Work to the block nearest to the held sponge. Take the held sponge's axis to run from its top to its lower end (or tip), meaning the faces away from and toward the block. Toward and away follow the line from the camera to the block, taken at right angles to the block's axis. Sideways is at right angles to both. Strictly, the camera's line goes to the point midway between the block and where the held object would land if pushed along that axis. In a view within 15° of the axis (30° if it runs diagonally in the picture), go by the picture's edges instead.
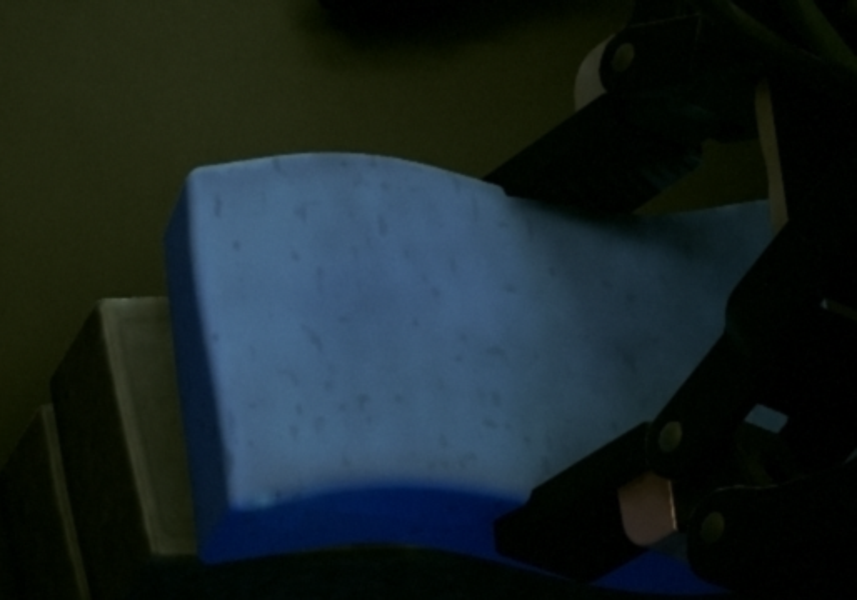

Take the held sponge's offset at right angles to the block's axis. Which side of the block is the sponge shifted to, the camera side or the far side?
The camera side, 1.5 mm.
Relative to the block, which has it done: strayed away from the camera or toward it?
toward
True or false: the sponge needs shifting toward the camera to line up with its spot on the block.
False
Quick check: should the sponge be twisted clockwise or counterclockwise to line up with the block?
counterclockwise
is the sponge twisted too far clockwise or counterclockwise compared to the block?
clockwise
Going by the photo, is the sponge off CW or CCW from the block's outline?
It's off 9° CW.
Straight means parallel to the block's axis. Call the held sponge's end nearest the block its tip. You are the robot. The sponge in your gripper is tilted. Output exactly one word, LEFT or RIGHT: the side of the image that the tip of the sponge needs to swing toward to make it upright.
LEFT
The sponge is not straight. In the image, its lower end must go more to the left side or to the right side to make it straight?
left
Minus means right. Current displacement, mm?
-2.1 mm
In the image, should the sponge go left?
Yes
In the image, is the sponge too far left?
No
